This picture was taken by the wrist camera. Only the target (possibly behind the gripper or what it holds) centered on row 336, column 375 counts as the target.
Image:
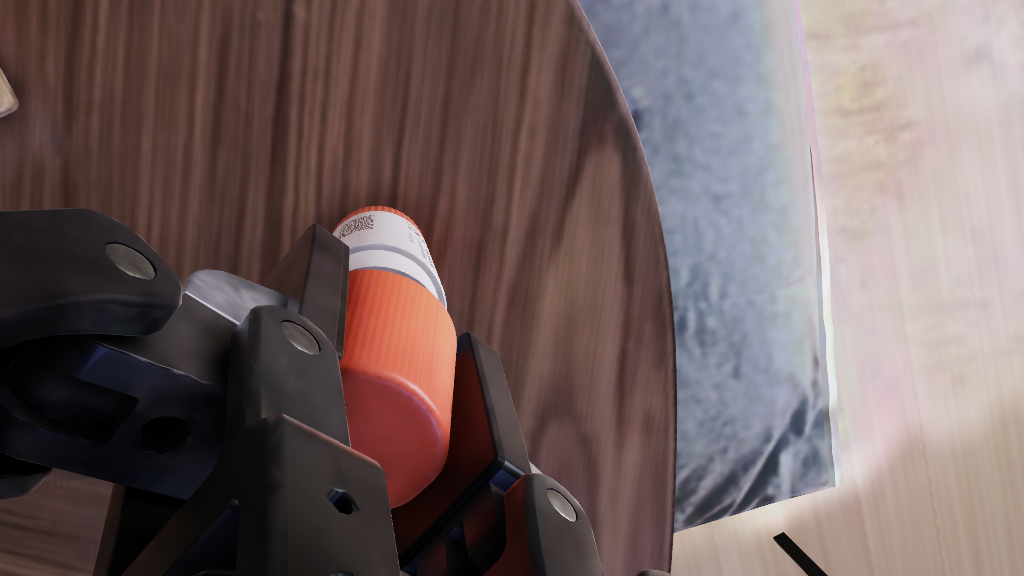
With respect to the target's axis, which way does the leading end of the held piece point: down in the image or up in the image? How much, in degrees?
21° up

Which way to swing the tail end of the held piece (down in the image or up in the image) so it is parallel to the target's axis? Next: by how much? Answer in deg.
21° up

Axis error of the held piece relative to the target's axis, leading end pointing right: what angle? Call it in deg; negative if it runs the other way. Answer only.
7

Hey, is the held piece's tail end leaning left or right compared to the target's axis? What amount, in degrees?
7° left

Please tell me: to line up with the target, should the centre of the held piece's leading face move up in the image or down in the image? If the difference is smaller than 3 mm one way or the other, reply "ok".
ok
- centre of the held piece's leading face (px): (373, 341)
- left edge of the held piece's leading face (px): (288, 338)
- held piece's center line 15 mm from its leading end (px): (361, 399)
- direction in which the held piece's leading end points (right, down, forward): [-0.02, -0.51, 0.86]

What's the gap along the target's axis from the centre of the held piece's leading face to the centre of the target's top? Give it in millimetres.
Unclear when looking along the axis: roughly 0 to 14 mm. A side view would help.
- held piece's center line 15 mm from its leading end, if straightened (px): (372, 365)
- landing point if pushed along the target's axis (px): (373, 333)
